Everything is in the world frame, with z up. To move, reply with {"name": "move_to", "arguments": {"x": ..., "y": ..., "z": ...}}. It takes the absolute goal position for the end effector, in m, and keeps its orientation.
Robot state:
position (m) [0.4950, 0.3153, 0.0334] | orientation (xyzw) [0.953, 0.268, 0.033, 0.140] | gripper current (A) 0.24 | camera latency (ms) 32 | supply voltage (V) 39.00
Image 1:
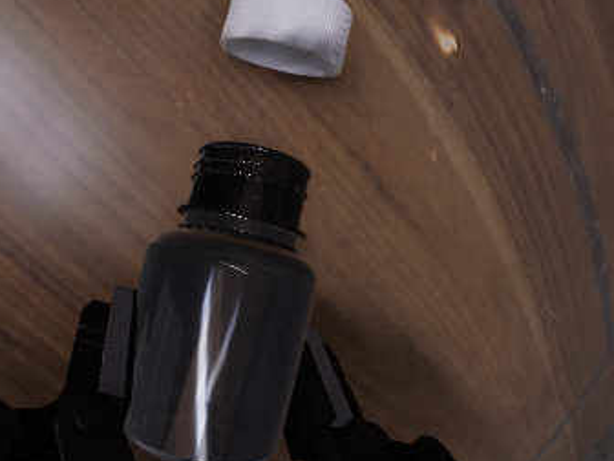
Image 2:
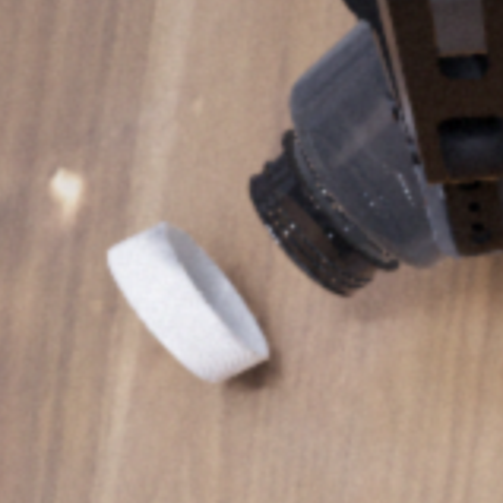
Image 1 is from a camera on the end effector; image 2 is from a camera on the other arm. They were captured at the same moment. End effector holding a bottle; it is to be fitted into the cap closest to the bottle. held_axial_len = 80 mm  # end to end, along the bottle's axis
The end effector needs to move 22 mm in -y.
{"name": "move_to", "arguments": {"x": 0.4950, "y": 0.2933, "z": 0.0334}}
